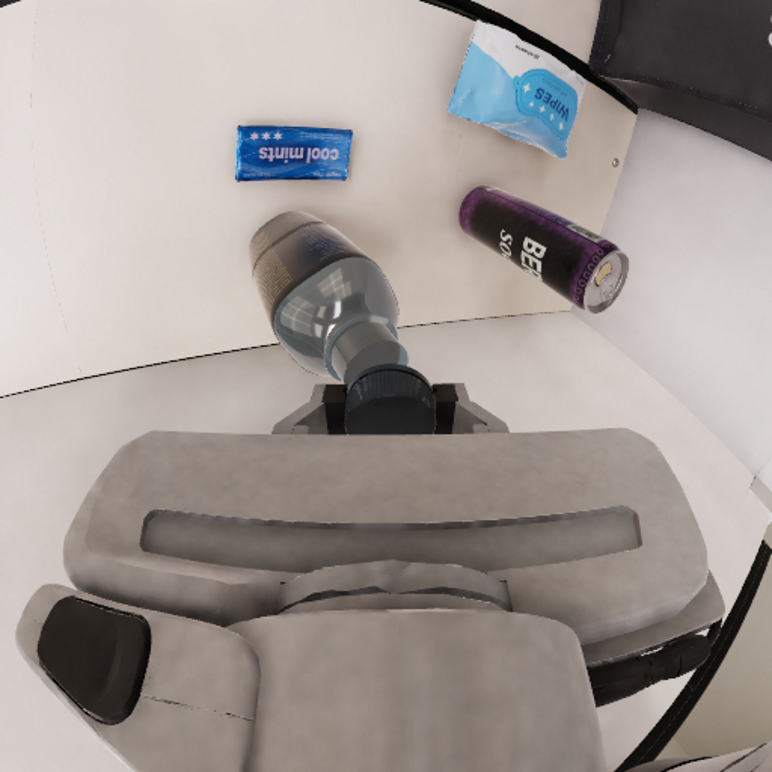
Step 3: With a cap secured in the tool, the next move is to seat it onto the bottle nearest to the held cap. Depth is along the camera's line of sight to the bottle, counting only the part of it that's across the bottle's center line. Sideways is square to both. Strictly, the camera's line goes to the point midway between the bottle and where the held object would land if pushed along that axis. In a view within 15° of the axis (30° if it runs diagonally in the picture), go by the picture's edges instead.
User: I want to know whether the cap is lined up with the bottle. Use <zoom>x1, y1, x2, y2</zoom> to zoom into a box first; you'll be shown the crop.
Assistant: <zoom>310, 310, 470, 470</zoom>
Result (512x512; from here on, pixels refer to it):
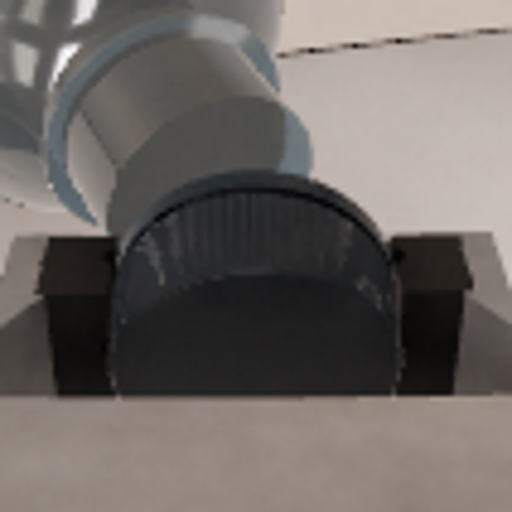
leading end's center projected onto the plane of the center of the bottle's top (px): (217, 230)
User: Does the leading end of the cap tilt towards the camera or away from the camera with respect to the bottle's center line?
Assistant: away
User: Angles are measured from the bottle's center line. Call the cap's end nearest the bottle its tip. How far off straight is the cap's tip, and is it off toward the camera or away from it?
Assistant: 16°, away from the camera
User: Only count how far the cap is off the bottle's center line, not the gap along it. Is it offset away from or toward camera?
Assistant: Away
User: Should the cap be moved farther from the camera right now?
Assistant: No
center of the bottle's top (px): (212, 192)
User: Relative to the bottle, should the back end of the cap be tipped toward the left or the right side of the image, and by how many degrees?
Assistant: Toward the right side, 22 degrees
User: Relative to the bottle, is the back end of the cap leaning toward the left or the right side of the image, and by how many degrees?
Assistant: Toward the left side, 22 degrees
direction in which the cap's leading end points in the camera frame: [0.00, -0.63, 0.77]
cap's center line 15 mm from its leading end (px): (255, 358)
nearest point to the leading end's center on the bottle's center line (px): (251, 245)
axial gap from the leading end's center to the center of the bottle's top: 12.1 mm
